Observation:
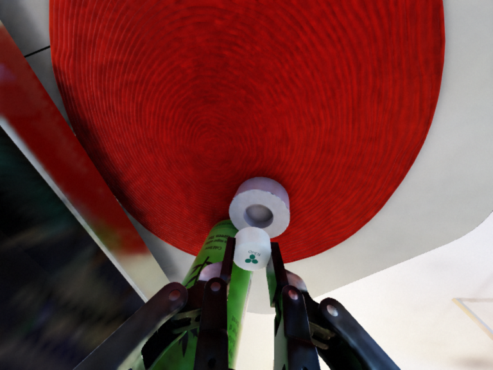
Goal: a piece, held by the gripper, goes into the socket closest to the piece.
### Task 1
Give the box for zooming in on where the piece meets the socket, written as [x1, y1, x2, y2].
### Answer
[210, 170, 310, 270]
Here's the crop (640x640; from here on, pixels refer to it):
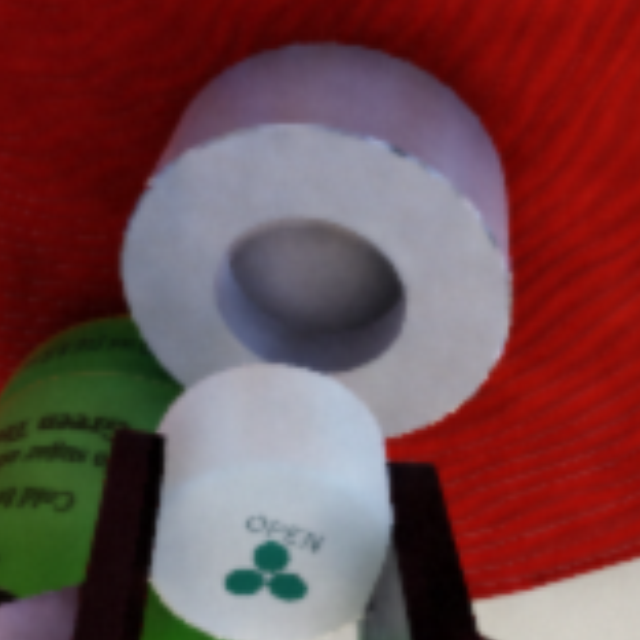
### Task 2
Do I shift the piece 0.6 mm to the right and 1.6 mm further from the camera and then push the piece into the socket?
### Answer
Not yet. Swing the piece's tail end 10° to the left and 5° further from the camera, pivoting on its leading end. Then make that move, and guide it straight in.
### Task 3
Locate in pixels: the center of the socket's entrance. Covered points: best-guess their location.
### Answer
[308, 298]
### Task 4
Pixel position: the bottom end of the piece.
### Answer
[268, 452]
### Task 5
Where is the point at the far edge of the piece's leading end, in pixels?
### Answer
[251, 536]
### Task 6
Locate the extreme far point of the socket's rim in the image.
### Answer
[291, 370]
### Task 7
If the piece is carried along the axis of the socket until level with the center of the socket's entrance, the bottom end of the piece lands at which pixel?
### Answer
[306, 290]
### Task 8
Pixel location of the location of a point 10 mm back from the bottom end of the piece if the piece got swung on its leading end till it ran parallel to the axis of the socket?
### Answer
[254, 514]
